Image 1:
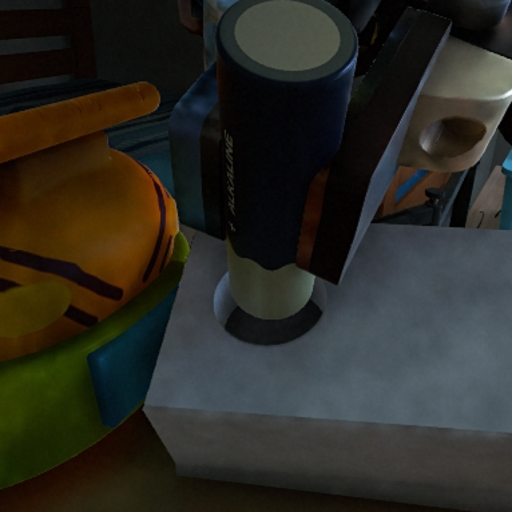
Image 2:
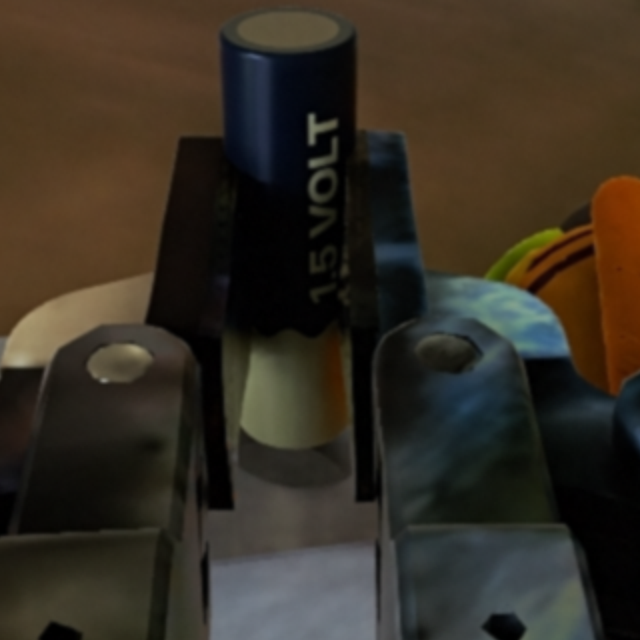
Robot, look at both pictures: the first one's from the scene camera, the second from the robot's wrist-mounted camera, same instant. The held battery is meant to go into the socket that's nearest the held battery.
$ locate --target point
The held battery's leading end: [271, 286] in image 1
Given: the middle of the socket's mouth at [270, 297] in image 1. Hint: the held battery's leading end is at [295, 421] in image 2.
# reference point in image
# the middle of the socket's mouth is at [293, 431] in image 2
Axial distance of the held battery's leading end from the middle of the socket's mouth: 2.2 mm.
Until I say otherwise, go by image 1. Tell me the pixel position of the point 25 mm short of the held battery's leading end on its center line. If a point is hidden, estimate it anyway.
[277, 196]

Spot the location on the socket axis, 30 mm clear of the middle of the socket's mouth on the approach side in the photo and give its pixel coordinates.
[248, 164]

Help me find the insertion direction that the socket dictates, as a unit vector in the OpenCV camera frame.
[0.02, 0.60, 0.80]

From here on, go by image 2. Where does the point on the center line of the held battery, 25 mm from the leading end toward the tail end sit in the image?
[292, 246]

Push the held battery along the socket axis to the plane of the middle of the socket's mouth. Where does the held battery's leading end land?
[292, 434]

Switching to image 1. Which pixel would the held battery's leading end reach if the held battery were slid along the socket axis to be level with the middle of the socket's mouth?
[272, 294]

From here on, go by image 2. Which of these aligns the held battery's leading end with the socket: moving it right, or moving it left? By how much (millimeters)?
0 mm

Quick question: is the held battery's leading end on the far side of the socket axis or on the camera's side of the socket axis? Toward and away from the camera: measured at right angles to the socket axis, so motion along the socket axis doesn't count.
Camera's side

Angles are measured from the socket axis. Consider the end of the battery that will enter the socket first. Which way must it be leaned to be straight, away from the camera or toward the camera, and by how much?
Away from the camera, 3°

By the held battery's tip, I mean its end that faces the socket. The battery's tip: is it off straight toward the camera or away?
Toward, by 3°.

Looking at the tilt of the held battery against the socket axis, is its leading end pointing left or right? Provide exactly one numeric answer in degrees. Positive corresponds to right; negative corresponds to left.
10
